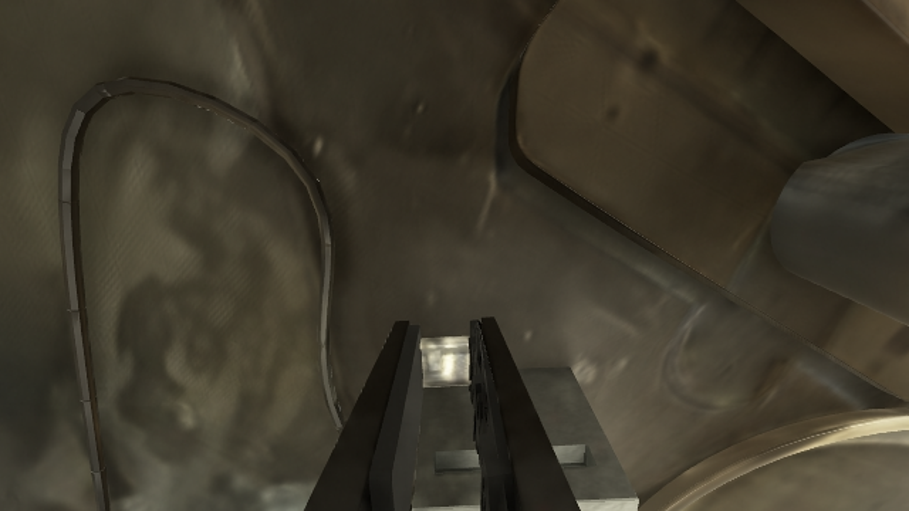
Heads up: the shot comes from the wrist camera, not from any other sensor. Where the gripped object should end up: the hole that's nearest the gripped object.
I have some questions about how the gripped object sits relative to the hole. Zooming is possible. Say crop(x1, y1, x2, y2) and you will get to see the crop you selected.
crop(360, 300, 550, 490)
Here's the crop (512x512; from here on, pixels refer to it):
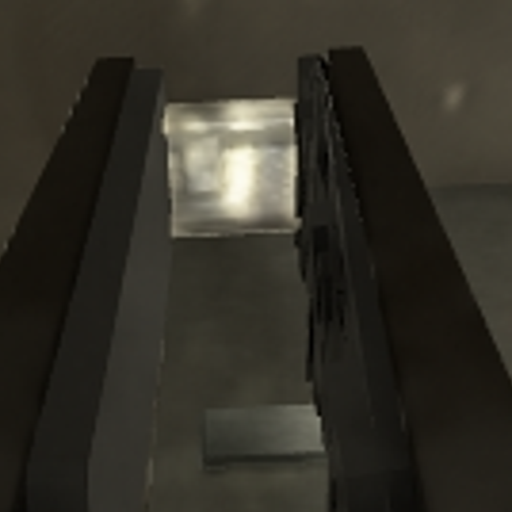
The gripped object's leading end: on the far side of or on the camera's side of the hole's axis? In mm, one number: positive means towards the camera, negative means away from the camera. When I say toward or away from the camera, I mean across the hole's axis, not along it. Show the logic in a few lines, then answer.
Leading end at [237, 224], hole at [278, 434]
Gap along the axis ≈ 30.3 mm
Pushed straight in, it lands at [250, 439]
Its miss has a component of 3.2 px towards the camera
Scale that way ≈ 8.02 px/mm
Offset = 3.2 / 8.02 = 0.4 mm
Answer: 0.4
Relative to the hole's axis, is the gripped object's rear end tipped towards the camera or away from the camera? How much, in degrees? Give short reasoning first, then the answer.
If it were straight, the gripped object would be seen about 49° from end-on
It's seen about 56° from end-on
Its rear end leans 56 - 49 = 7° away from the camera, so its leading end points towards the camera
Answer: 7° away
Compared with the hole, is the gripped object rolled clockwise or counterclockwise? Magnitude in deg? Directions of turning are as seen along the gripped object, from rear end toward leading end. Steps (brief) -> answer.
Across its leading end, its midline runs from [159, 228] to [314, 220]
Matched to the hole, that would run from [160, 227] to [314, 221]
So it's rolled about 1° counterclockwise
Answer: 1° counterclockwise
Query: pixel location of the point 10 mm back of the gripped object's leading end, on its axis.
[232, 136]
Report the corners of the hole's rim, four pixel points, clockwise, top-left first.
[198, 409], [356, 402], [364, 461], [195, 469]
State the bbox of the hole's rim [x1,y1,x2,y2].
[195, 402, 364, 469]
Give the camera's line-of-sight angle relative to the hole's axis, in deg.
39
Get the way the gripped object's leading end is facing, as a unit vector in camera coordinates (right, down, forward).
[0.04, 0.97, 0.24]
